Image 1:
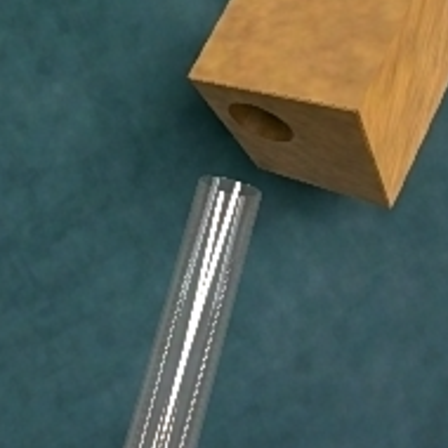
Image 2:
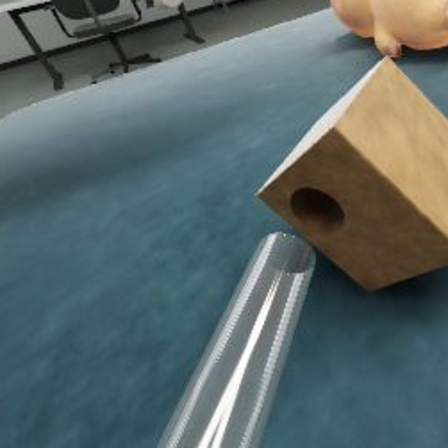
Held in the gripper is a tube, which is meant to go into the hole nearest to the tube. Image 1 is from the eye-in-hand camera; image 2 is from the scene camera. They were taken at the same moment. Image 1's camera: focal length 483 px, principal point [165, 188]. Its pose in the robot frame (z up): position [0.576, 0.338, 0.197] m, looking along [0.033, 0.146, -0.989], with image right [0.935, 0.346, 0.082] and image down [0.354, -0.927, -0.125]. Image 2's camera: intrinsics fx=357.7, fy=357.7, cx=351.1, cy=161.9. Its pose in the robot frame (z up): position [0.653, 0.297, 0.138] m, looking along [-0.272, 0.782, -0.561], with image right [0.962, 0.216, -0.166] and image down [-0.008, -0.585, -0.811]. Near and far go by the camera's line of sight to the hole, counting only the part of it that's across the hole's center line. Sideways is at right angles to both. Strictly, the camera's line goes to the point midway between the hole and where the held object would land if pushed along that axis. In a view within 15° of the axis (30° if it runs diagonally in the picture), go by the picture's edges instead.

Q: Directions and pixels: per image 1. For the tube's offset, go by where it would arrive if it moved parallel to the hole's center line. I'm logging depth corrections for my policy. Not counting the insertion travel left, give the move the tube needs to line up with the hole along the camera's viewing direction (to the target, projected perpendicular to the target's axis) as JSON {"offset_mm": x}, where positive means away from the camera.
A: {"offset_mm": 2.5}

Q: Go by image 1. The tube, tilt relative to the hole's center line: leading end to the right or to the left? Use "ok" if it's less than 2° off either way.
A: Left

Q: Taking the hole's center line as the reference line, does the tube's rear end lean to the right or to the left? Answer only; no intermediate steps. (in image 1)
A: Right

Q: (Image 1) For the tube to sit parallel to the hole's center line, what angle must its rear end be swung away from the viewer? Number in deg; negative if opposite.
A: +1

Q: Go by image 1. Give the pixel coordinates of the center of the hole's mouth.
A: [260, 122]

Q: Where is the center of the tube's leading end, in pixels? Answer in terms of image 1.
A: [230, 186]

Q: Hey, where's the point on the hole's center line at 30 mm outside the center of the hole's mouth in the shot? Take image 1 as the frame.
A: [218, 203]

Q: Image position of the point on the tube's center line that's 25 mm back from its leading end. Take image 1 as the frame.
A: [209, 264]

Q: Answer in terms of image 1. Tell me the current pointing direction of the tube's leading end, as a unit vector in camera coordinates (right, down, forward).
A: [0.28, -0.94, 0.18]

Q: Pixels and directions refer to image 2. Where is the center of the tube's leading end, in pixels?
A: [287, 254]

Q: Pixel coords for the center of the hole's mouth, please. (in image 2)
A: [317, 211]

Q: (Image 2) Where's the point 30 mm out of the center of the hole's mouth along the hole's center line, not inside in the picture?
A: [278, 274]

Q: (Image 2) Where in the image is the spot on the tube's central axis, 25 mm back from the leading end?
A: [259, 322]

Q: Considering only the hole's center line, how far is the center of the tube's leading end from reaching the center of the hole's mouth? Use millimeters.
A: 23.8 mm

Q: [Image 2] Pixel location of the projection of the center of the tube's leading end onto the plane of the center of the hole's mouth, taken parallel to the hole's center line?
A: [316, 206]

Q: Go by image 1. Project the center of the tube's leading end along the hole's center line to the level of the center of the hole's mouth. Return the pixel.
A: [263, 121]
